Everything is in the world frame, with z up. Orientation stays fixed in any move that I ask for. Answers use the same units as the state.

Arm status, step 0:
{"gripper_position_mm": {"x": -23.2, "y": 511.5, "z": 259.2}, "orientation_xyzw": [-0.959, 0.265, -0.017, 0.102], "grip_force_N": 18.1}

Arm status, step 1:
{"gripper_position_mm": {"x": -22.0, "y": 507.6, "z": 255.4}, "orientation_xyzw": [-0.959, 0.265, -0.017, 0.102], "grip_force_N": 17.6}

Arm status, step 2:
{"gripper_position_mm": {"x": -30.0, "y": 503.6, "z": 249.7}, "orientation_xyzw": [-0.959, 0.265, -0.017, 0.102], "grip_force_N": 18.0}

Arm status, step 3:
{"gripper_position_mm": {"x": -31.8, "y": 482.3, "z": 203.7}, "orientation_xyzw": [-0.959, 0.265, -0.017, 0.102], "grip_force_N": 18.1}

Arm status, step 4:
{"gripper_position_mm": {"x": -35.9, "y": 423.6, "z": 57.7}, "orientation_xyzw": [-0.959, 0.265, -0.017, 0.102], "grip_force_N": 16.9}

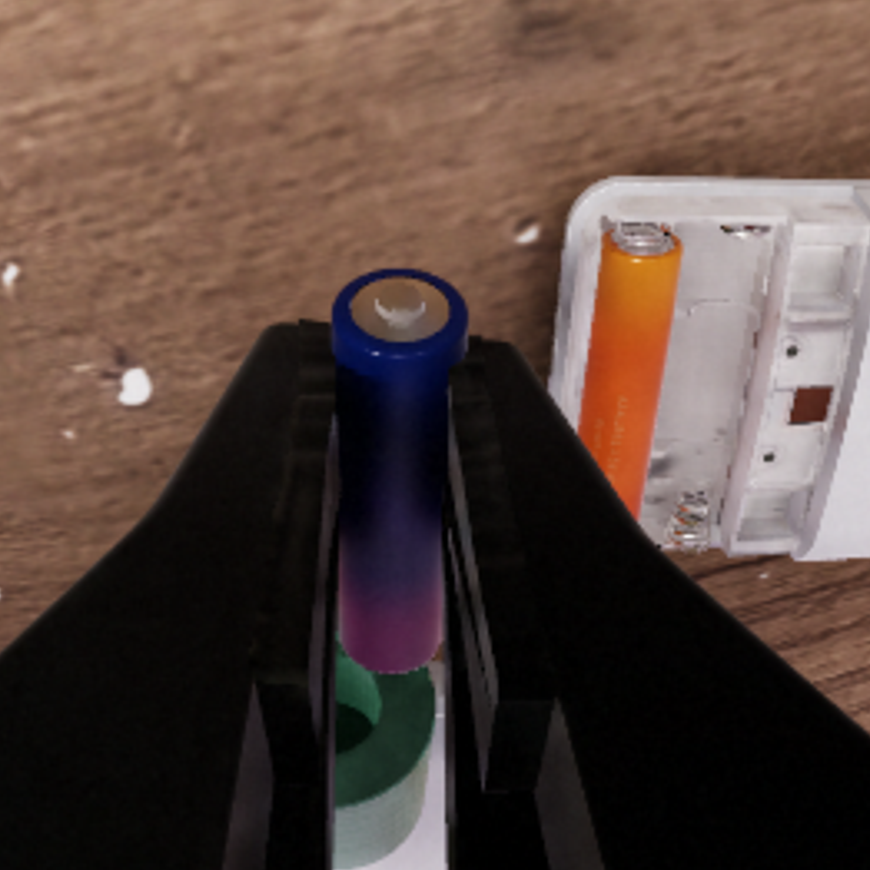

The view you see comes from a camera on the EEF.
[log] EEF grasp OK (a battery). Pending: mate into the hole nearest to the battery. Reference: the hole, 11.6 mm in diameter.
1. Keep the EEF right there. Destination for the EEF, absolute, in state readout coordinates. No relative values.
{"x": -35.9, "y": 423.6, "z": 57.7}
